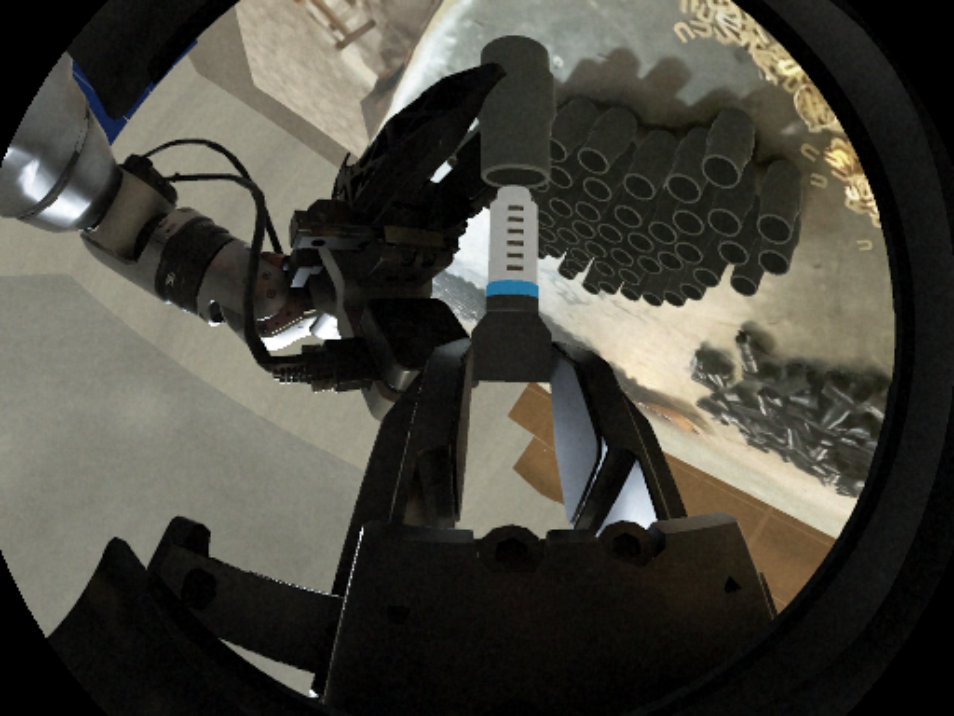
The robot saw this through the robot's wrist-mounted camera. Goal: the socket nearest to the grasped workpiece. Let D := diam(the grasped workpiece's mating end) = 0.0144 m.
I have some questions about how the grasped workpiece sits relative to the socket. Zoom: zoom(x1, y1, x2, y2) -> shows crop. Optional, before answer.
zoom(370, 160, 610, 400)
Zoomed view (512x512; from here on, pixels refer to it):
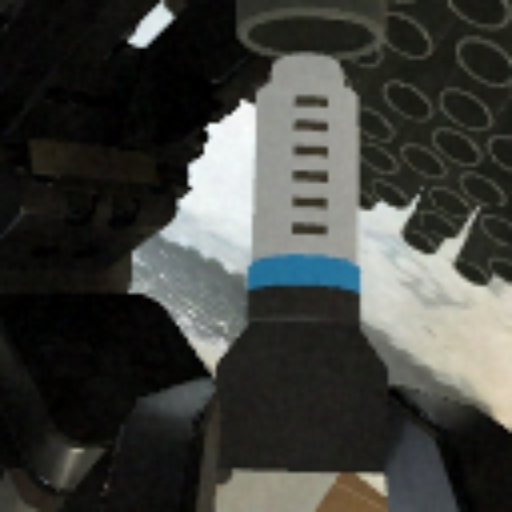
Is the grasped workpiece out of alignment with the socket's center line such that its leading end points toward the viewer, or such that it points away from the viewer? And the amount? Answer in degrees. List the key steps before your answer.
If it were straight, the grasped workpiece would be seen about 72° from end-on
It's seen about 63° from end-on
Its tail end leans 72 - 63 = 9° toward the viewer, so its leading end points away from the viewer
So: away, 9 degrees
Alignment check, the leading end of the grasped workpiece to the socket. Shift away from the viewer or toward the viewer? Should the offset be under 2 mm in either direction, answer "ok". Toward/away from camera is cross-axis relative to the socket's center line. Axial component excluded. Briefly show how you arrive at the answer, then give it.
Leading end at (307, 68), socket at (311, 39)
Gap along the axis ≈ 3.4 mm
Pushed straight in, it lands at (307, 47)
Its miss has a component of 8.0 px away from the viewer
Scale that way ≈ 2.31 px/mm
Offset = 8.0 / 2.31 = 3.5 mm
So: toward
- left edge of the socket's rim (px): (245, 39)
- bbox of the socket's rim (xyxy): [246, 15, 376, 59]
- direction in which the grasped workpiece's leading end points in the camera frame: [0.03, -1.00, -0.01]
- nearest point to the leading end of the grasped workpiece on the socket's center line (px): (311, 61)
